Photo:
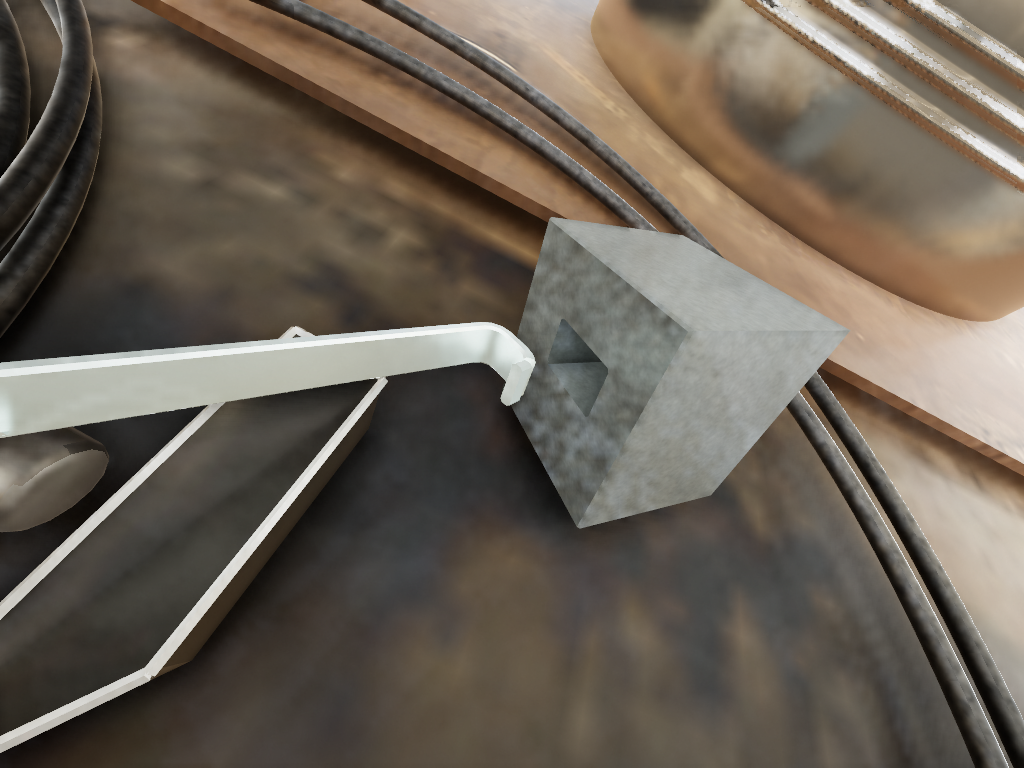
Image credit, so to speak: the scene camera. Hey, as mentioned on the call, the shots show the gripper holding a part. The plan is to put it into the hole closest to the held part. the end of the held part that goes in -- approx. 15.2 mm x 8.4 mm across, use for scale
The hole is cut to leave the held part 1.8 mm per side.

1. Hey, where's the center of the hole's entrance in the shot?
(574, 366)
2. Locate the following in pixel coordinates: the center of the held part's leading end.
(515, 358)
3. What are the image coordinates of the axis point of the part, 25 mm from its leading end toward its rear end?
(389, 379)
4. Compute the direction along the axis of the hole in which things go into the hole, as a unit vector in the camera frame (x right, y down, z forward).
[0.90, -0.06, 0.43]
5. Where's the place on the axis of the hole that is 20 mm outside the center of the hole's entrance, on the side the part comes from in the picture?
(482, 370)
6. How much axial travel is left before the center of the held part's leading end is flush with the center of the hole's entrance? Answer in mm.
13.2 mm
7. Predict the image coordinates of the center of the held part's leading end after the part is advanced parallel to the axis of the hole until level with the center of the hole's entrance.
(574, 356)
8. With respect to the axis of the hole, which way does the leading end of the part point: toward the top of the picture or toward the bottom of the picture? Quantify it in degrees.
6° up
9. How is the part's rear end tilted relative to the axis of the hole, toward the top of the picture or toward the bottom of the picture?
Down
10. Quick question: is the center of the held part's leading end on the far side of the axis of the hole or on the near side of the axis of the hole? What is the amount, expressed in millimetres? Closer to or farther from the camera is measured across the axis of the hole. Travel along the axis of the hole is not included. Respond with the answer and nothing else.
0.1 mm to the near side
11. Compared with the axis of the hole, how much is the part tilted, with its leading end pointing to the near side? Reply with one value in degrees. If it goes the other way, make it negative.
-14
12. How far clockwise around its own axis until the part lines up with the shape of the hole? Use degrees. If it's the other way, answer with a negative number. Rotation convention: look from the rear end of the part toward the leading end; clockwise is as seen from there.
0
